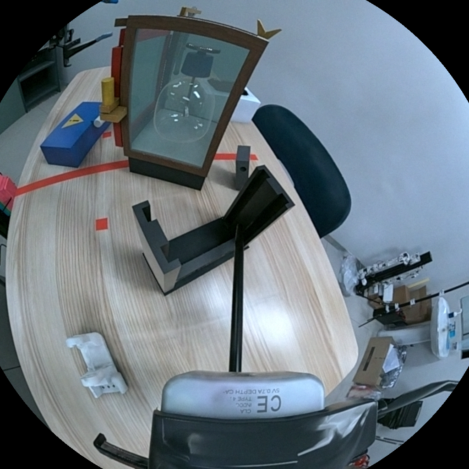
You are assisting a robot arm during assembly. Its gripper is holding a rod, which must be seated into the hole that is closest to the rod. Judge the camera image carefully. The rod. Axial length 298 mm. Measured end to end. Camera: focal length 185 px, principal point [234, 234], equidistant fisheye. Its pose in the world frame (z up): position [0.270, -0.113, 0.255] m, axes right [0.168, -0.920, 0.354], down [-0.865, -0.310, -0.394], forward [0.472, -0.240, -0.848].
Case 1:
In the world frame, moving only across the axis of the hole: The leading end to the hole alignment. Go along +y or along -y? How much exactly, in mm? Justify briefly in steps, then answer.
Move right ≈ -4.0 mm, along [0.07, -0.94, 0.32]
Move to the far side ≈ -5.6 mm, along [0.02, -0.32, -0.95]
y: -4.0 × -0.94 + -5.6 × -0.32 = 5.6 mm
So: +y, 5.6 mm

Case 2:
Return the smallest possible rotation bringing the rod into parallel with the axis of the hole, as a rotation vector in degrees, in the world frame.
[1, -14, 1]

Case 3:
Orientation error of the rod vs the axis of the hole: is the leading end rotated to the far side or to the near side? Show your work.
If it were straight, the rod would be seen about 60° from end-on
It's seen about 46° from end-on
Its tail end leans 60 - 46 = 14° to the near side, so its leading end points to the far side
So: Far side

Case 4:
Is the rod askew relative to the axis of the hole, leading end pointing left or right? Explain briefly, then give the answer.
Leading end at [239, 224]
50 mm back along its center line: [239, 255]
If it were straight, that would be at [236, 259]
The difference has a component of 2.3 px right
At about 0.84 px/mm, that's 2.3 / 0.84 = 2.7 mm
Its tail end leans asin(2.7 / 50) = 3° that way, so its leading end points left
So: Left

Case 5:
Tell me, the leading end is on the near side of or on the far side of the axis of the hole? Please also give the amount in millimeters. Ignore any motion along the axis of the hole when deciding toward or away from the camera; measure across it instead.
Hard to tell from this view: somewhere between 1.0 mm to the far side and 11.0 mm to the far side. I'd look again from closer, or from another side.

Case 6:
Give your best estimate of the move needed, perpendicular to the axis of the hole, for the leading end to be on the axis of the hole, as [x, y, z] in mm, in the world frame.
[-0.4, 5.6, 4.1]

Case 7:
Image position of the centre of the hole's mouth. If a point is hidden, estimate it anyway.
[243, 169]

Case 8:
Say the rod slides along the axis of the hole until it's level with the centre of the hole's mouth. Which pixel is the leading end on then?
[245, 171]
